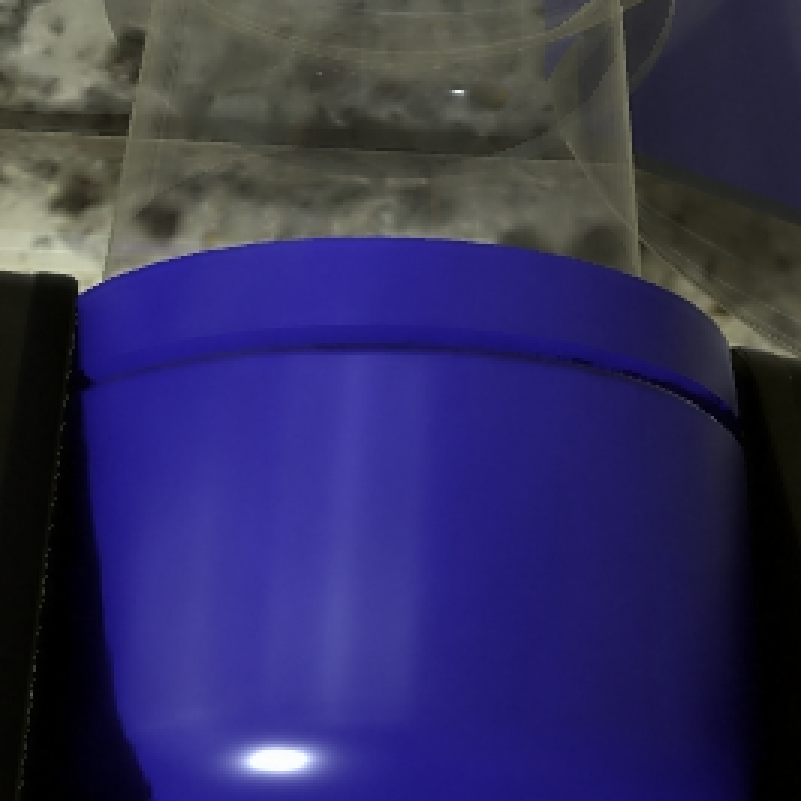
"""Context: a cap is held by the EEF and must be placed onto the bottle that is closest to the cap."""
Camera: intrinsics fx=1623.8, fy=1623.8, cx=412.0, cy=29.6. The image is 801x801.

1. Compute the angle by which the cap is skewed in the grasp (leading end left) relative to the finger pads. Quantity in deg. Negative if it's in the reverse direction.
1

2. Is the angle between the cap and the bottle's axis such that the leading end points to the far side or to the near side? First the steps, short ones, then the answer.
If it were straight, the cap would be seen about 61° from end-on
It's seen about 71° from end-on
Its back end leans 71 - 61 = 10° to the far side, so its leading end points to the near side
=> Near side

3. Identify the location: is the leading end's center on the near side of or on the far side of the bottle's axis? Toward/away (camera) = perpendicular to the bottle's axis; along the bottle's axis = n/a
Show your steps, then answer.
Leading end at (386, 372), bottle at (373, 304)
Gap along the axis ≈ 4.8 mm
Pushed straight on, it lands at (390, 281)
Its miss has a component of 24.0 px to the near side
Scale that way ≈ 11.15 px/mm
Offset = 24.0 / 11.15 = 2.2 mm
=> Near side

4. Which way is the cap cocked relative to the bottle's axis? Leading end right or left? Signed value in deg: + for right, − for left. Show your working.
Leading end at (386, 372)
10 mm back along its center line: (381, 603)
If it were straight, that would be at (376, 590)
The difference has a component of 6.4 px right
At about 24.08 px/mm, that's 6.4 / 24.08 = 0.3 mm
Its back end leans asin(0.3 / 10) = 2° that way, so its leading end points left
=> -2

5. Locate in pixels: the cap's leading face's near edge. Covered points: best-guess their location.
(397, 235)

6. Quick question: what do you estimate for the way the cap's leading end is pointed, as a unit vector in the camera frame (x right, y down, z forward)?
[0.01, -0.86, 0.51]
